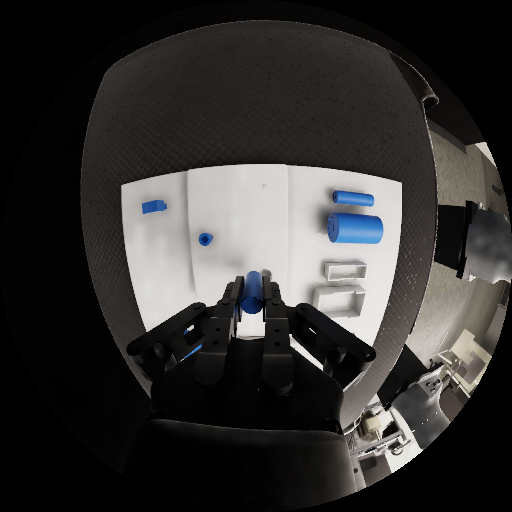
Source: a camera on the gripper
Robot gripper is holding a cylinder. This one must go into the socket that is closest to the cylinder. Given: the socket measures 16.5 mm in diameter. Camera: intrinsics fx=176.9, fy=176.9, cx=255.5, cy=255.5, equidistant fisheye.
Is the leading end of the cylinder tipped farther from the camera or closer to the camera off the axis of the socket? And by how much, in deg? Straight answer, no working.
3 degrees closer
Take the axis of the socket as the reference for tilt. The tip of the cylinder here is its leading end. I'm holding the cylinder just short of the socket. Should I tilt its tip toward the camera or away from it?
Away from the camera.
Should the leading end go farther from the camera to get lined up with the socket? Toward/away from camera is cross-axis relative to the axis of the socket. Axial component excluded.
yes
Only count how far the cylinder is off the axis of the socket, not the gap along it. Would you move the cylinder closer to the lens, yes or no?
No
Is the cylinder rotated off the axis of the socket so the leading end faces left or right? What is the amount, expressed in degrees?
0 degrees
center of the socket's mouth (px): (264,276)
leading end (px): (253,278)
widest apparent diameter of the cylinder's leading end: 16 px
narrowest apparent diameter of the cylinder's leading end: 15 px
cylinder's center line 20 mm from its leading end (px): (253,287)
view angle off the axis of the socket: 21 degrees
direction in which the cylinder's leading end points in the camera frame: [0.02, -0.30, 0.95]
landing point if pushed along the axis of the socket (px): (254,272)
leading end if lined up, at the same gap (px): (264,282)
